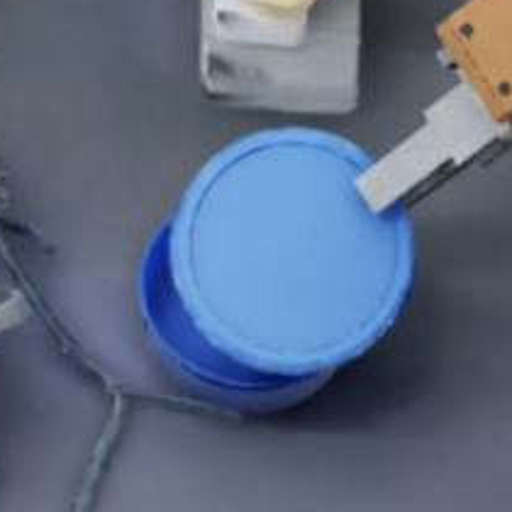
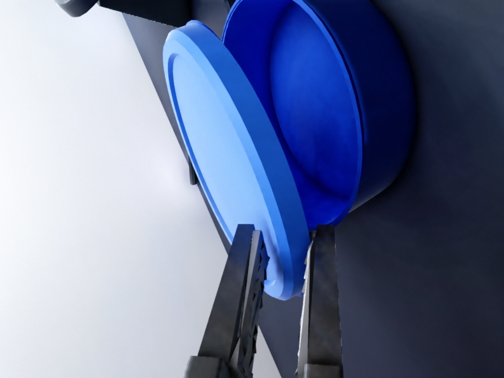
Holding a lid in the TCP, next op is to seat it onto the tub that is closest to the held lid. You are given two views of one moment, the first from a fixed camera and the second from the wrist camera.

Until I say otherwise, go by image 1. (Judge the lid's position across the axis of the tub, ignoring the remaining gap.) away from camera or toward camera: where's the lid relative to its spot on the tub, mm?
away from camera, 3 mm

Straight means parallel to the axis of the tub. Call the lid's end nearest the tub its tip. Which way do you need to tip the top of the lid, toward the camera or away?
away

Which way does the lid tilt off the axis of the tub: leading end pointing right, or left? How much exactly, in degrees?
Left, 2 degrees

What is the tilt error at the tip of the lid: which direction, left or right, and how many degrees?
Left, 2°

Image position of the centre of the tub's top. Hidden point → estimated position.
[251, 285]

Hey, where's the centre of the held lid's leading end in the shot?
[292, 253]

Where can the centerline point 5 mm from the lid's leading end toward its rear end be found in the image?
[293, 249]

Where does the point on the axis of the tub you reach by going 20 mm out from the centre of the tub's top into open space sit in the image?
[255, 259]

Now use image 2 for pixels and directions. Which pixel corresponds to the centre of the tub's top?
[277, 113]

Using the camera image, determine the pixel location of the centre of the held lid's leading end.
[240, 163]

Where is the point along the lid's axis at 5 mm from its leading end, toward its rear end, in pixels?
[226, 169]

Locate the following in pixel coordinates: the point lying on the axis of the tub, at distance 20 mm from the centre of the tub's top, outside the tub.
[229, 128]

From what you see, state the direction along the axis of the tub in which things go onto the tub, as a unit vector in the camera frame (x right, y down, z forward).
[0.86, -0.32, 0.41]

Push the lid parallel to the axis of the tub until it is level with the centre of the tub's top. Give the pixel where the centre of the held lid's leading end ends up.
[296, 144]

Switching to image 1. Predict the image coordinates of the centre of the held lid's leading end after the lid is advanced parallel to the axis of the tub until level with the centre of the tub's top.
[287, 284]

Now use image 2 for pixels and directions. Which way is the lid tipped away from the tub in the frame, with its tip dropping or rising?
rising
